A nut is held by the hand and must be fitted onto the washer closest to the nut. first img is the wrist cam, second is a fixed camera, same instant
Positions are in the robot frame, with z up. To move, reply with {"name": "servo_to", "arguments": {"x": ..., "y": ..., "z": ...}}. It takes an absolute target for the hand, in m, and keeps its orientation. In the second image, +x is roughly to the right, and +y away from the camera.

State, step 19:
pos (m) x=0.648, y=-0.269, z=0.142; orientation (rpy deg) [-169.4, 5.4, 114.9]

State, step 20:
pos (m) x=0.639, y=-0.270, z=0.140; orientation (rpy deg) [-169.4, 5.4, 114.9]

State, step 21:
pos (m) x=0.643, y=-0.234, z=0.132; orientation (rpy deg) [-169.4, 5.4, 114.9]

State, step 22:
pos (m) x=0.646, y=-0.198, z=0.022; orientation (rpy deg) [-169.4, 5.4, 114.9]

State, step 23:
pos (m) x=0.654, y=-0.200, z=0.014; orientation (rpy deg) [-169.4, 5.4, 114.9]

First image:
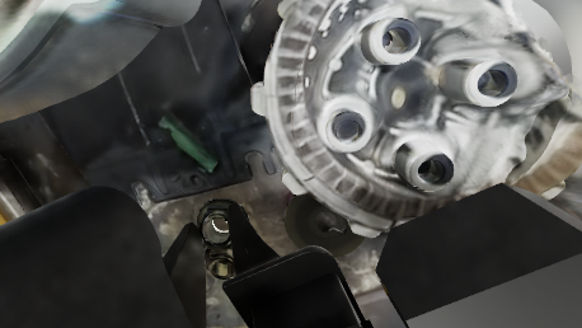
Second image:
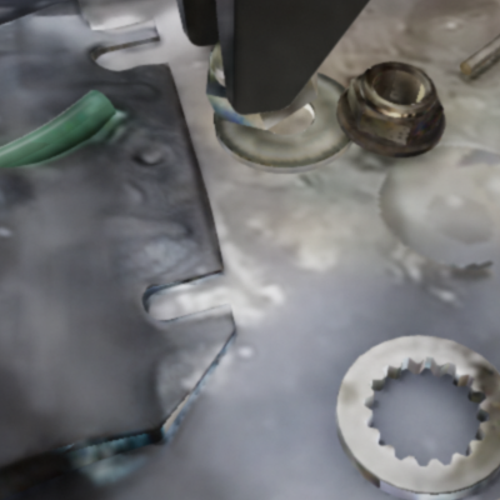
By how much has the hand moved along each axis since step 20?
x=0.015, y=0.070, z=-0.126

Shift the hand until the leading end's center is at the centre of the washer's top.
{"name": "servo_to", "arguments": {"x": 0.657, "y": -0.200, "z": 0.008}}
